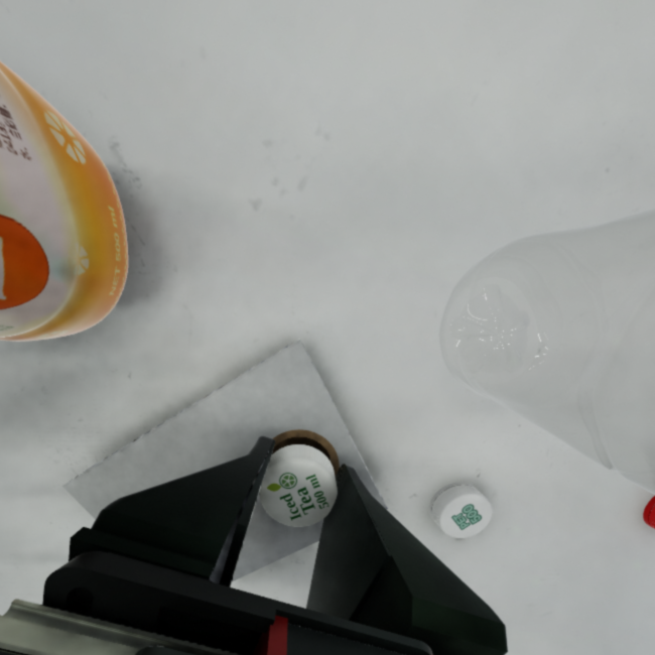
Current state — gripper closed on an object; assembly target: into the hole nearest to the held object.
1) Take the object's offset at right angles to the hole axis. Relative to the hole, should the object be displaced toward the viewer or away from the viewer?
Away from the viewer
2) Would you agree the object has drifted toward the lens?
Yes
